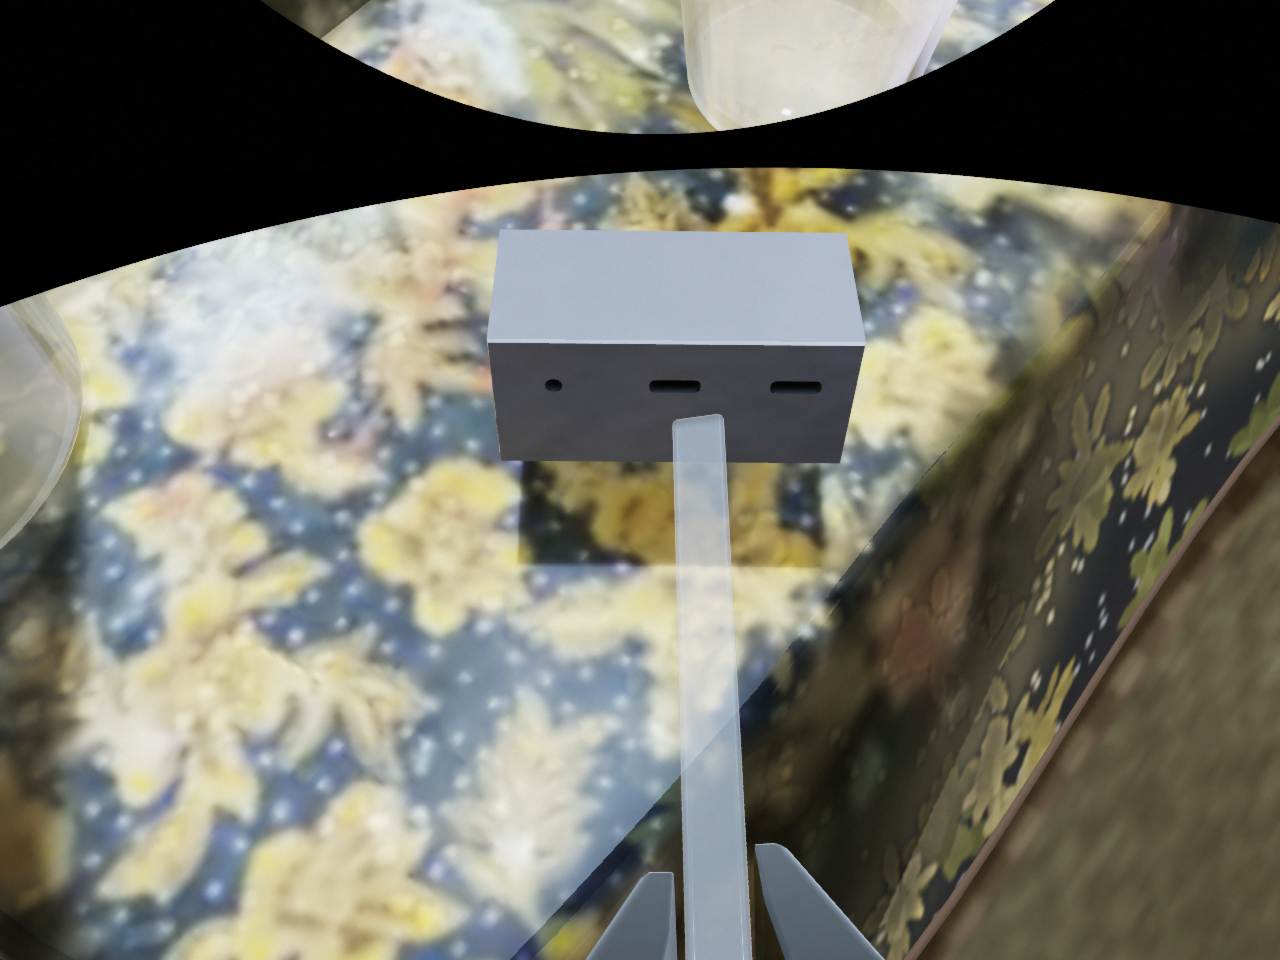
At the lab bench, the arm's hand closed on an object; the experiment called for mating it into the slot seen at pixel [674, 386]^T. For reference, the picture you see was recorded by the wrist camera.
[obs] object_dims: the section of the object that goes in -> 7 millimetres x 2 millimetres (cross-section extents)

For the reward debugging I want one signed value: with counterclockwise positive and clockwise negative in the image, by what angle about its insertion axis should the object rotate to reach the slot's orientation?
-14°

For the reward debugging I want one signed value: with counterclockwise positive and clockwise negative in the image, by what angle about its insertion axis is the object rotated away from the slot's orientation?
14°

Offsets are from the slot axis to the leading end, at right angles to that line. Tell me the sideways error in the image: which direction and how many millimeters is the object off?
Right, 3.1 mm

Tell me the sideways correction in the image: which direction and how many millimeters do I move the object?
Left, 3.1 mm

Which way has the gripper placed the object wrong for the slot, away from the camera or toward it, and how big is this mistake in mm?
Toward the camera, 8.1 mm.

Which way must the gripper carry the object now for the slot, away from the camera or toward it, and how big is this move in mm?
Away from the camera, 8.1 mm.

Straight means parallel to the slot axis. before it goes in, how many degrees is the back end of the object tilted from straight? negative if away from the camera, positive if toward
-8°

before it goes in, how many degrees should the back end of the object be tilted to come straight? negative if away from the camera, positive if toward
+8°
